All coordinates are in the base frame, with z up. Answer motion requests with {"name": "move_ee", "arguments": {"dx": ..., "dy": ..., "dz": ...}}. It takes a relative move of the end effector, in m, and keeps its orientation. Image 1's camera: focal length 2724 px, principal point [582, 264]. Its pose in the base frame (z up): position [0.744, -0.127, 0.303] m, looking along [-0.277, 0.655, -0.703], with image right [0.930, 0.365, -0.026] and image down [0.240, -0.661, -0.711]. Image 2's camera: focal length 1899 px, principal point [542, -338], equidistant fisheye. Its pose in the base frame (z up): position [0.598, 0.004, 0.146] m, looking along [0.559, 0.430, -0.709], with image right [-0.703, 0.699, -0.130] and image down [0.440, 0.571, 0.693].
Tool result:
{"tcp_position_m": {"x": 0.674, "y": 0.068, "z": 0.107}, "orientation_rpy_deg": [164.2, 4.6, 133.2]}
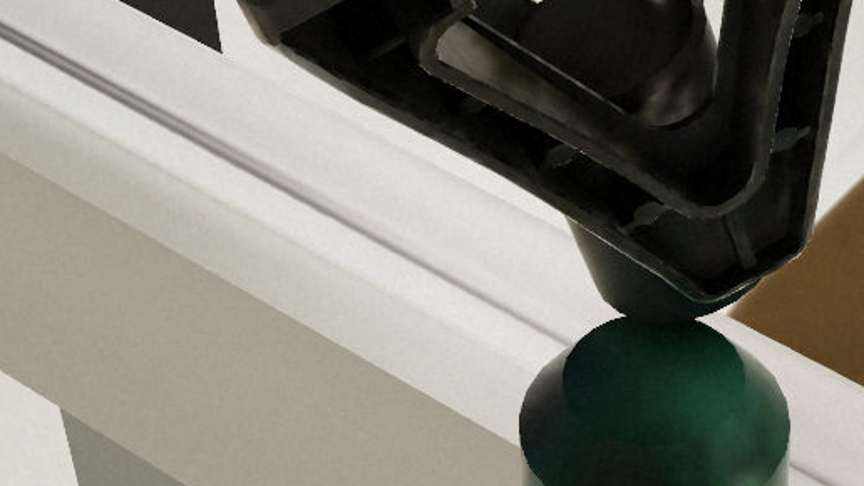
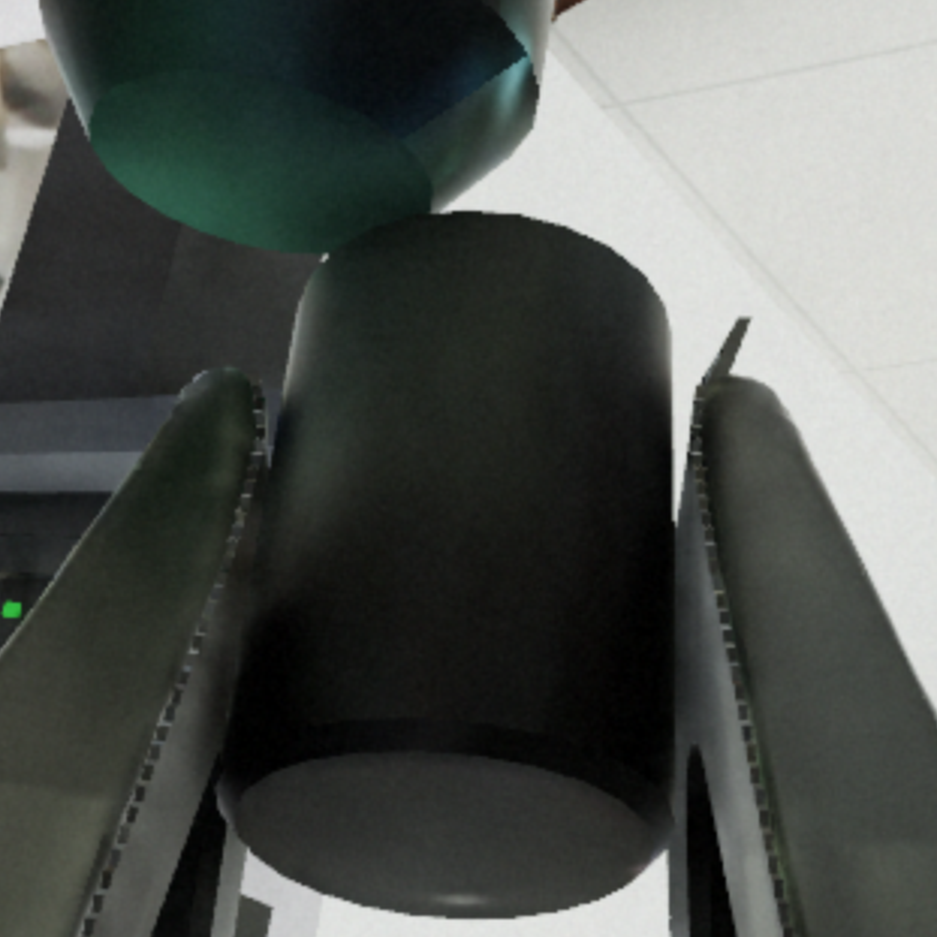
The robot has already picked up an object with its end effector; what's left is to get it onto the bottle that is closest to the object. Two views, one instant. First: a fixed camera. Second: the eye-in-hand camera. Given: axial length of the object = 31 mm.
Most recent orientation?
[164.2, 4.6, 133.2]
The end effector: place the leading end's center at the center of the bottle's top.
{"name": "move_ee", "arguments": {"dx": 0.002, "dy": -0.016, "dz": -0.004}}
